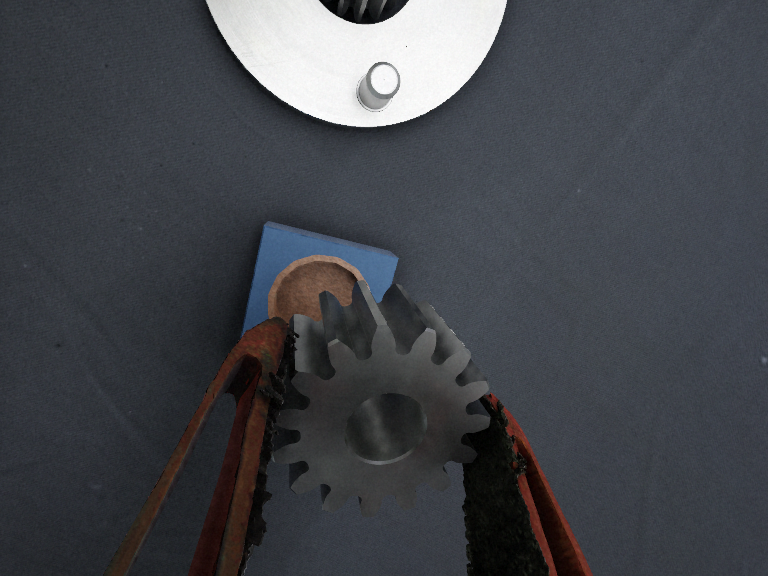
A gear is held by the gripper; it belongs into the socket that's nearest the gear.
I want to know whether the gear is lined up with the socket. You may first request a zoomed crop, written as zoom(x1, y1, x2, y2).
zoom(160, 140, 580, 560)
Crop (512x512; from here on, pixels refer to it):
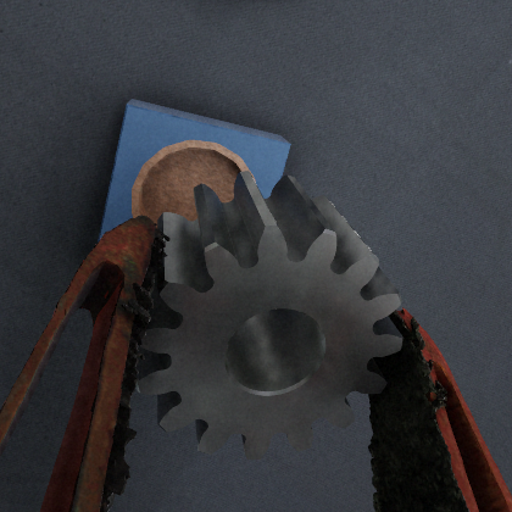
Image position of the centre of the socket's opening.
x=196, y=202
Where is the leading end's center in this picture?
x=249, y=272
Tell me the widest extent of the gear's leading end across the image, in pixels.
217 px
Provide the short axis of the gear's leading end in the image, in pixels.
187 px
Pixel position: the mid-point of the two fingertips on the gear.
x=265, y=309
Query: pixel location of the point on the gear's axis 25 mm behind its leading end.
x=275, y=352
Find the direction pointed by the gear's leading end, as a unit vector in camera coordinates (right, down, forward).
[-0.20, -0.33, 0.92]
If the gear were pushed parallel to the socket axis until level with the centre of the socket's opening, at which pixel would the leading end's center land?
x=215, y=166
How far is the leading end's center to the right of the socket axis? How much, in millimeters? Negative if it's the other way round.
+7.8
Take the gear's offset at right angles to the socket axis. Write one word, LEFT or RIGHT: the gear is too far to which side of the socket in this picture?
RIGHT
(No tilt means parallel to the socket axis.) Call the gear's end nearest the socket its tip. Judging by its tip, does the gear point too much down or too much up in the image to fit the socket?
up
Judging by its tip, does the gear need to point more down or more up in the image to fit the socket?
down
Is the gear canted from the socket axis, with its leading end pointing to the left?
Yes
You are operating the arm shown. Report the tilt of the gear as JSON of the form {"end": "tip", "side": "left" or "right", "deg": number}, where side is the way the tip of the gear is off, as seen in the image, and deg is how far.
{"end": "tip", "side": "left", "deg": 2}
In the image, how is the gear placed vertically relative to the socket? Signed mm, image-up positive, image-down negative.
+13.9 mm
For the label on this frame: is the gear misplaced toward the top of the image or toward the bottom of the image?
Top
